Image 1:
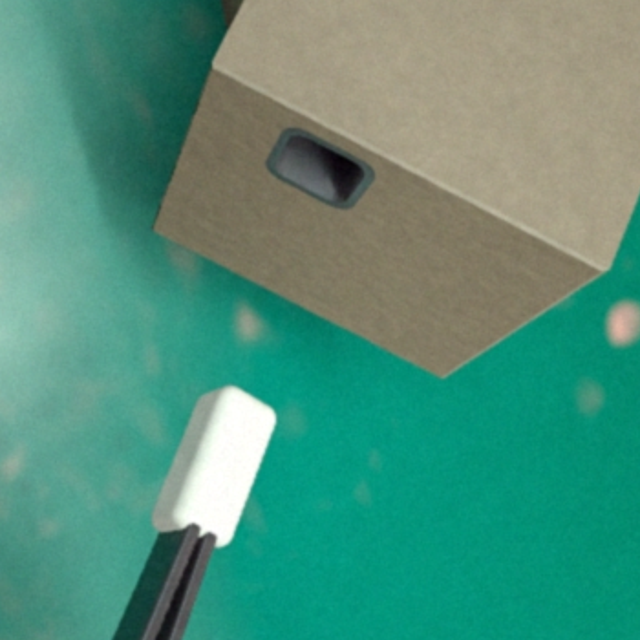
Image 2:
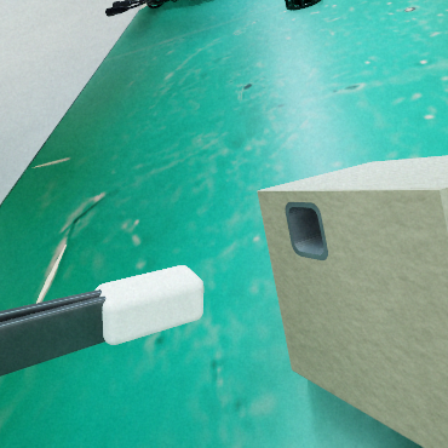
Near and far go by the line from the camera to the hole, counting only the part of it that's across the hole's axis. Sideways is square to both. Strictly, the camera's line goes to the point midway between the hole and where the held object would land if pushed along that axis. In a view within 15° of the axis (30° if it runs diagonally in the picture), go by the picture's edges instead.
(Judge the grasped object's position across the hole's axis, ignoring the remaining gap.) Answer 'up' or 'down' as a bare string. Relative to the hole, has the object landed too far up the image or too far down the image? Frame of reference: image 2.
down
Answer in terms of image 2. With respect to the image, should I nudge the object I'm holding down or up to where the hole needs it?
up
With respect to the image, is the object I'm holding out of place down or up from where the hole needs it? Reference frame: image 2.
down
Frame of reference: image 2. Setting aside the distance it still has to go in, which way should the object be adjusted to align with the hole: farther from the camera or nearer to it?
Farther
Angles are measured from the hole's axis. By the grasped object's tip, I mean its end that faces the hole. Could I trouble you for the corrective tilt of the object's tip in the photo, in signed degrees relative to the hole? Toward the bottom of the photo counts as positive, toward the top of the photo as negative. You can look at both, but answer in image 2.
-3°
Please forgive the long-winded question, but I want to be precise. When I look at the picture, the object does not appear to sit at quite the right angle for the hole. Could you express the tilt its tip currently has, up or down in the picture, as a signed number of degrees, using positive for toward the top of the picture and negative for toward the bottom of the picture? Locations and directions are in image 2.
-3°
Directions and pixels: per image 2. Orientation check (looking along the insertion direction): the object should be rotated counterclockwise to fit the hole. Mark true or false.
True
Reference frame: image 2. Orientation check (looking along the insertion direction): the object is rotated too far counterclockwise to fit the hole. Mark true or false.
False
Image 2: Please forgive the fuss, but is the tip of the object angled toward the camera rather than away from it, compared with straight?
No
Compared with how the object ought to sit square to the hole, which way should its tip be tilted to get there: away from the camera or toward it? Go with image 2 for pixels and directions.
Toward it
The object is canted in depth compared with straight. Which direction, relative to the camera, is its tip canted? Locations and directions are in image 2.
Away from the camera
